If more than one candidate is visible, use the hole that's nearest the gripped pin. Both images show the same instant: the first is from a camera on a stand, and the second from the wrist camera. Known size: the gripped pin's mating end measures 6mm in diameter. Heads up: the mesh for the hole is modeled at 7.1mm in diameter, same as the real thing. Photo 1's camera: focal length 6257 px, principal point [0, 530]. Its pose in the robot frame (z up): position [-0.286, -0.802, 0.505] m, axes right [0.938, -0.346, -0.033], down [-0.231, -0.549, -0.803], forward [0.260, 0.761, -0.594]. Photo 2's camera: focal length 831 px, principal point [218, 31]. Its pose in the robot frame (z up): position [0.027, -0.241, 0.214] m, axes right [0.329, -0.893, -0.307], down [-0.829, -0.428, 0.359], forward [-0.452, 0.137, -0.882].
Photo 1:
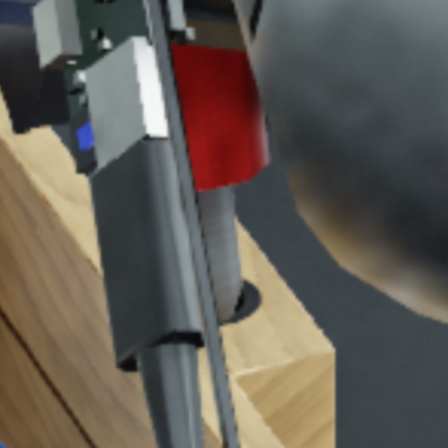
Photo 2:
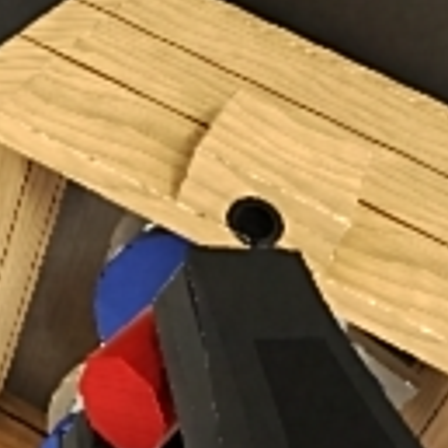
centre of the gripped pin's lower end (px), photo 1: [220, 318]
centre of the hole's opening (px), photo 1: [214, 299]
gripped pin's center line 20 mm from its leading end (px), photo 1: [202, 154]
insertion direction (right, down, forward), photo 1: [0.03, 0.80, 0.59]
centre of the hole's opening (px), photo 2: [255, 222]
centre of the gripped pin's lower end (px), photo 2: [281, 252]
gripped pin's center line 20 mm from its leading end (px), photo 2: [221, 309]
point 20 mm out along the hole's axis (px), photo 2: [221, 293]
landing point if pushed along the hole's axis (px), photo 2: [283, 246]
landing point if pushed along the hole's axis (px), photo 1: [220, 331]

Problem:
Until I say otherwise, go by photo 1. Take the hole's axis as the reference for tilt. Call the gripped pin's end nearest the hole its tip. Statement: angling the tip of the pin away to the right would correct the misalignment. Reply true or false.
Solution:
false

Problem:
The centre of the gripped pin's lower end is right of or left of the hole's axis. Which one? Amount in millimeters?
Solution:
1 mm right

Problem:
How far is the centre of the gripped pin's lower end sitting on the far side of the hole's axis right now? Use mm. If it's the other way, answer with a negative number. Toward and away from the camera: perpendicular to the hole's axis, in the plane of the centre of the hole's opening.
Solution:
-7

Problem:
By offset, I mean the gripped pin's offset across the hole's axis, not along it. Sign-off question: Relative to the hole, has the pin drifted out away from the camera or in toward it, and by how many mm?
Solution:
In toward the camera, 7 mm

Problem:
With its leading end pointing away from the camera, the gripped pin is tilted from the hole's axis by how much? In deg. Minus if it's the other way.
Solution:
-14

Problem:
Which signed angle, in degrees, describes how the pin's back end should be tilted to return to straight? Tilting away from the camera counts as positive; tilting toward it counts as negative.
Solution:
-14°

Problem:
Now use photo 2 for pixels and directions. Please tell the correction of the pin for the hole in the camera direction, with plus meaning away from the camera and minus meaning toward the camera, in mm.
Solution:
-2 mm
